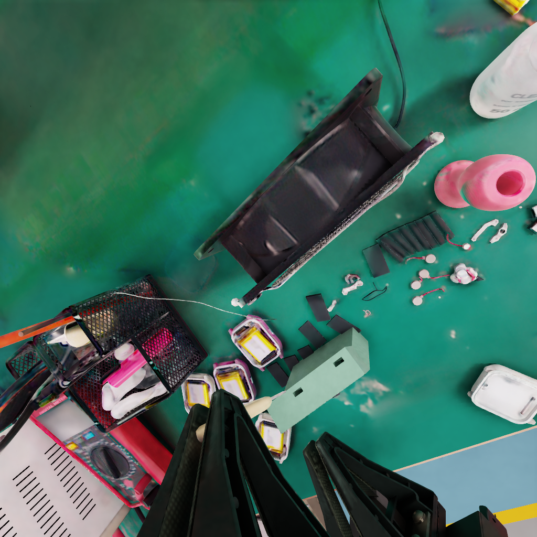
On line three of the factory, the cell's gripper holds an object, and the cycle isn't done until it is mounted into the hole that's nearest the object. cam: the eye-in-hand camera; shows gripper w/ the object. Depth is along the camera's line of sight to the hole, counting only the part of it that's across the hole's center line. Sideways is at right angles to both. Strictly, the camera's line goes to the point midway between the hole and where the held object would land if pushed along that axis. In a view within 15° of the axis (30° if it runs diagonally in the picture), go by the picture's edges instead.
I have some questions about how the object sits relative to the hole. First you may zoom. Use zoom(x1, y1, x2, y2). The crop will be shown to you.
zoom(230, 330, 330, 430)
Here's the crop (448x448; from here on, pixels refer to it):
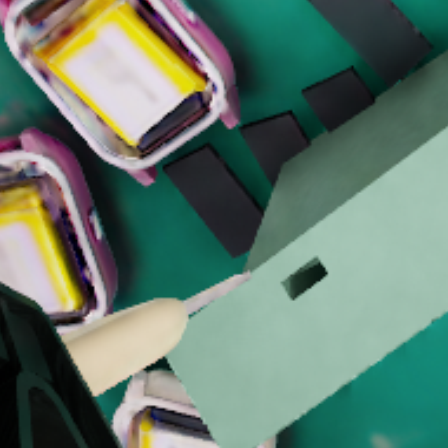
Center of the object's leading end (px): x=242, y=277
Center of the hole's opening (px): x=304, y=278
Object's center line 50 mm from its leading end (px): x=106, y=349
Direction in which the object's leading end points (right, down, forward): [0.35, 0.19, 0.91]
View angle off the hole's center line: 19 degrees
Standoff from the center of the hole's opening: 12.9 mm
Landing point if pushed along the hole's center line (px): x=270, y=264
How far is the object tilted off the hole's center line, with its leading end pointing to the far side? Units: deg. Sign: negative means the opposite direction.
+1
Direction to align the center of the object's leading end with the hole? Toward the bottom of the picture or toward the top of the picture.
Down
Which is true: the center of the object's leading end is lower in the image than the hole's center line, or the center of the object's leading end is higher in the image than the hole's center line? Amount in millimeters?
Higher, 3.9 mm
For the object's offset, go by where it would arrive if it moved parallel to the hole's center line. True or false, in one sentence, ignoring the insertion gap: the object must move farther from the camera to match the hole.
False, it must not move farther from the camera.
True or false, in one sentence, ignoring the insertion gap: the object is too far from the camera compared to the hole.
True, it is too far from the camera.
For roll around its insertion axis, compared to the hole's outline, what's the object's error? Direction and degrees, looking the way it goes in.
Clockwise 16°
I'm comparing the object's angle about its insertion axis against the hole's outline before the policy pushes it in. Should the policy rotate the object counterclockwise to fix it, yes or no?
Yes.
